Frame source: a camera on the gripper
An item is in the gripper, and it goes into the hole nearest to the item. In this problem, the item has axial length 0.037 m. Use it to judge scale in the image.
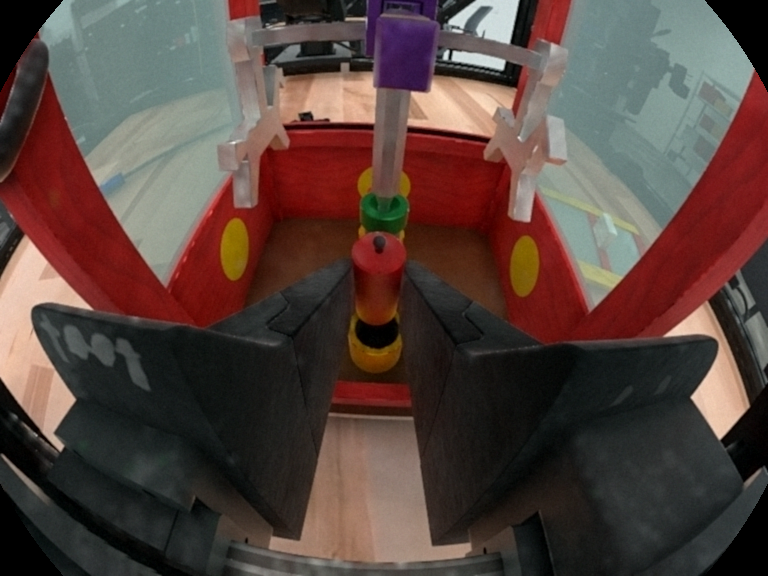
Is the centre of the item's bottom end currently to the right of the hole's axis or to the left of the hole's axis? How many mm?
0.8 mm left
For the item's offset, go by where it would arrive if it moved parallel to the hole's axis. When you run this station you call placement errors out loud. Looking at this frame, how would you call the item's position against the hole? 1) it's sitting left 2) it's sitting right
1
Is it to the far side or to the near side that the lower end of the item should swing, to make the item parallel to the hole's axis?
Near side
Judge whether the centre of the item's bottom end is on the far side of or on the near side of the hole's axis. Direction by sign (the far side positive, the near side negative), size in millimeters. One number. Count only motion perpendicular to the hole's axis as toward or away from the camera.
6.6
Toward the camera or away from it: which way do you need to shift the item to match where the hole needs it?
Toward
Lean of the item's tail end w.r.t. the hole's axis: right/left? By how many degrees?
0.5° left
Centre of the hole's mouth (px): [376, 328]
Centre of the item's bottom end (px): [376, 307]
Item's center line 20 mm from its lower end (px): [377, 276]
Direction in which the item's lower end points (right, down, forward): [-0.05, 0.52, 0.86]
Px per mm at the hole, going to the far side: 2.5
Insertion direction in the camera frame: [-0.06, 0.58, 0.81]
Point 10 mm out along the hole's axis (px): [378, 313]
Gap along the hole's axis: 3.2 mm
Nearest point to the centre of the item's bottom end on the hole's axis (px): [377, 324]
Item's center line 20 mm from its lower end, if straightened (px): [378, 271]
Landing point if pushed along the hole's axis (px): [375, 312]
